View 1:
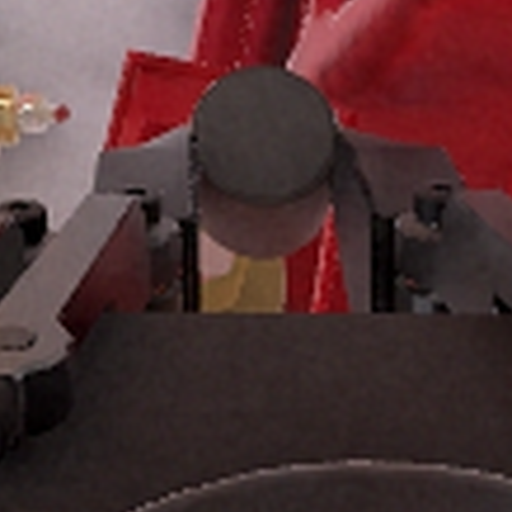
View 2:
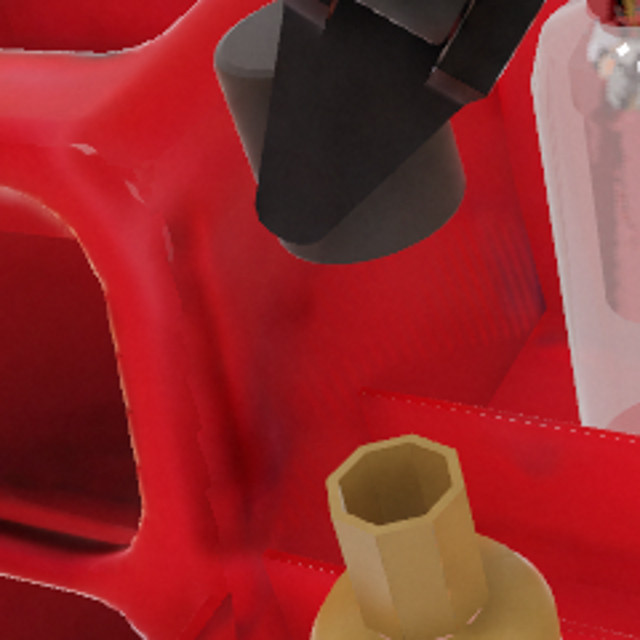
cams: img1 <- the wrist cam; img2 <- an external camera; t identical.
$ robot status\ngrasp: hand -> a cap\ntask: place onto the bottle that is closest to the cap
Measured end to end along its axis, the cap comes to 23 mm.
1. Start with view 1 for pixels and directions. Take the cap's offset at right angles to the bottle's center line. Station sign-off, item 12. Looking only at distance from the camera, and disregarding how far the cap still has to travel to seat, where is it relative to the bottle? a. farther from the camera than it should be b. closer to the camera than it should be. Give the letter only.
b
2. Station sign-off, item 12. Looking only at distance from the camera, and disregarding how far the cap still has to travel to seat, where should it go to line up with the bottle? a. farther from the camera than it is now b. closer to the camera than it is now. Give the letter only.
a
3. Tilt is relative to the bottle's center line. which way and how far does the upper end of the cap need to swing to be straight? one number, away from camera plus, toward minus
-4.4°
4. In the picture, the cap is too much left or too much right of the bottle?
Too much right
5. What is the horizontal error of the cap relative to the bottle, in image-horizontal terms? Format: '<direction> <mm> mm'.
right 9.9 mm
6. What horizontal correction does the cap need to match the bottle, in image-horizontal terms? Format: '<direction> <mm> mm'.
left 9.9 mm
